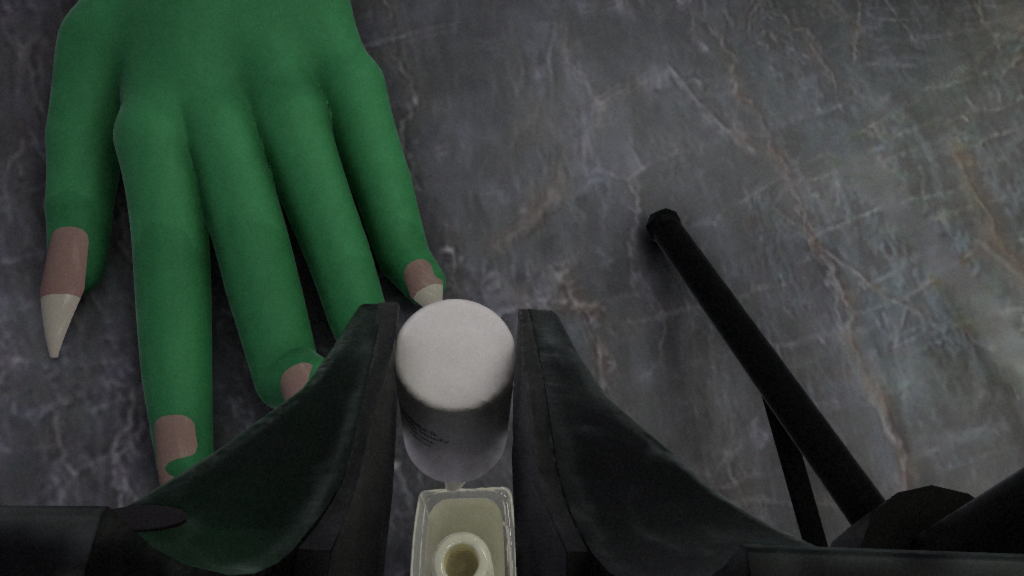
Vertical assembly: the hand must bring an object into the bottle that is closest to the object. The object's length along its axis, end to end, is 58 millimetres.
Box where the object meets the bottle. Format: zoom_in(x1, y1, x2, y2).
zoom_in(340, 366, 550, 576)
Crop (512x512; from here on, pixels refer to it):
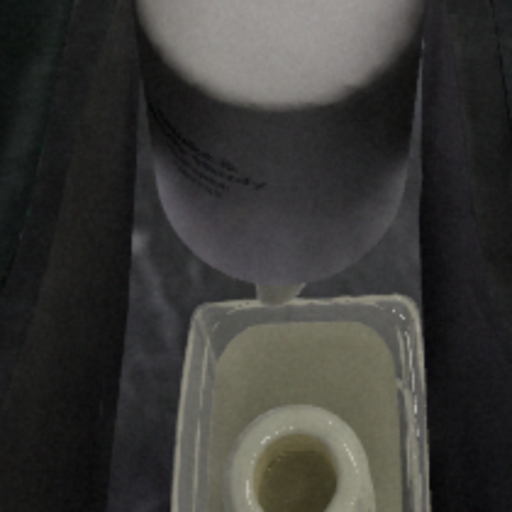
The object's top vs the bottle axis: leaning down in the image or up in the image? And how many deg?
2° up
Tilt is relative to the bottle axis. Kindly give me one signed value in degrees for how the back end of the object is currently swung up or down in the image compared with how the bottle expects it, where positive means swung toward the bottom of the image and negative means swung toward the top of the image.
-2°
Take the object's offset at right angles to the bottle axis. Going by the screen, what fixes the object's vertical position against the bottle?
Bring it lower
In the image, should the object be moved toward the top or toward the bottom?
Bottom
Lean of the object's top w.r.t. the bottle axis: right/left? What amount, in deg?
1° right
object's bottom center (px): (282, 290)
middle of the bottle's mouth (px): (295, 477)
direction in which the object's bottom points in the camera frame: [-0.04, 0.45, 0.89]
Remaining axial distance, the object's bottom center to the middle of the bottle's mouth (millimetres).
Can't tell exactly when looking along the axis: roughly 13 to 35 mm. A side view would help.
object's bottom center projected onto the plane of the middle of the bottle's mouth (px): (287, 355)
